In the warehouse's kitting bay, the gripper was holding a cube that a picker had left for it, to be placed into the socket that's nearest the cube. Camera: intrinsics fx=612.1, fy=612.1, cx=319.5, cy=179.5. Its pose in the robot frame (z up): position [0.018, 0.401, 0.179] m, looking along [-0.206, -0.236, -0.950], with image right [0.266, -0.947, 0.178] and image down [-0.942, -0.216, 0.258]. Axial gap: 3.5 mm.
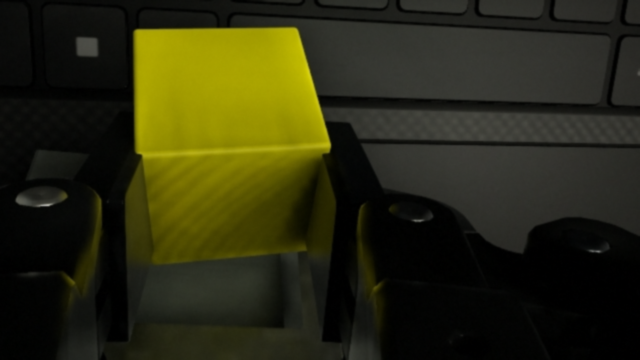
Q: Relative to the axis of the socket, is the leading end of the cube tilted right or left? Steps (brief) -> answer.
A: Leading end at [224, 194]
20 mm back along its center line: [226, 121]
If it were straight, that would be at [235, 116]
The difference has a component of 8.4 px left
At about 5.78 px/mm, that's 8.4 / 5.78 = 1.5 mm
Its back end leans asin(1.5 / 20) = 4° that way, so its leading end points right
Answer: right

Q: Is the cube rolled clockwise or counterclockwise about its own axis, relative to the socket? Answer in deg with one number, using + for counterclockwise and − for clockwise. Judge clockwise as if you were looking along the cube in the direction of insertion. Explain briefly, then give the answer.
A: Across its leading end, its midline runs from [148, 200] to [296, 189]
Matched to the socket, that would run from [148, 192] to [297, 196]
So it's rolled about 7° counterclockwise
Answer: 7

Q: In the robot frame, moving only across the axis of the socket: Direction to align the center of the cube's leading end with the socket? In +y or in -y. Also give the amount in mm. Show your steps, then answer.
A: Move right ≈ 0.6 mm, along [0.10, -0.99, 0.07]
Move away from the camera ≈ -11.8 mm, along [0.50, -0.01, -0.87]
y: 0.6 × -0.99 + -11.8 × -0.01 = -0.5 mm
Answer: -y, 0.5 mm

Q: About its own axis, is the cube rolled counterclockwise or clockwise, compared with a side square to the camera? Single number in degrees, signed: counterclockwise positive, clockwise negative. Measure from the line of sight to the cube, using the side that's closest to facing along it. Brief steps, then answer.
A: Across its leading end, its midline runs from [148, 200] to [296, 189]
Square to the camera, that would run from [148, 193] to [297, 196]
So it's rolled about 7° counterclockwise
Answer: 7

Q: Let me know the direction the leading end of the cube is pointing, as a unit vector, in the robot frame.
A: [-0.80, -0.19, -0.56]

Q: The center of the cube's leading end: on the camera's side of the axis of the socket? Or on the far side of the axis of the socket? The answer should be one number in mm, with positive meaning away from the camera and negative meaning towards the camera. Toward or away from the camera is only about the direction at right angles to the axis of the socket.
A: 11.8

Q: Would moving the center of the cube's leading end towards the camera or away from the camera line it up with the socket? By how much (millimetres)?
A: towards, 11.8 mm

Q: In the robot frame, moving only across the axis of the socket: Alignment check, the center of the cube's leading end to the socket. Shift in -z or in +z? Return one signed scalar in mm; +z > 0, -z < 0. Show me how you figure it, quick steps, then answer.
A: Move right ≈ 0.6 mm, along [0.10, -0.99, 0.07]
Move away from the camera ≈ -11.8 mm, along [0.50, -0.01, -0.87]
z: 0.6 × 0.07 + -11.8 × -0.87 = 10.3 mm
Answer: 10.3

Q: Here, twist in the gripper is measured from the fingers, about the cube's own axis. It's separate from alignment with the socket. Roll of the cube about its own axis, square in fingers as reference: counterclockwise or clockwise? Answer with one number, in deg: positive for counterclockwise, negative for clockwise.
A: 8

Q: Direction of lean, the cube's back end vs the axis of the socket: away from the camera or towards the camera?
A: towards

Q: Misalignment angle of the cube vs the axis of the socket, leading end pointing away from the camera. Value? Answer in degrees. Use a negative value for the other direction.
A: 5

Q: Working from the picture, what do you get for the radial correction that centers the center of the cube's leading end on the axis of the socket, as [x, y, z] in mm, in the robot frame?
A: [-5.8, -0.5, 10.2]

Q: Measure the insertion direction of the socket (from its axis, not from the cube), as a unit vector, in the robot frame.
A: [-0.86, -0.12, -0.50]
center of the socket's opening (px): [219, 252]
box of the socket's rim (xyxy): [124, 186, 303, 328]
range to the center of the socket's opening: 11.8 cm
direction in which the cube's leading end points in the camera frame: [-0.13, 0.65, 0.75]
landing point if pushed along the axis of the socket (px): [222, 206]
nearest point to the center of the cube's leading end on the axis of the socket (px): [221, 240]
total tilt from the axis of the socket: 7°
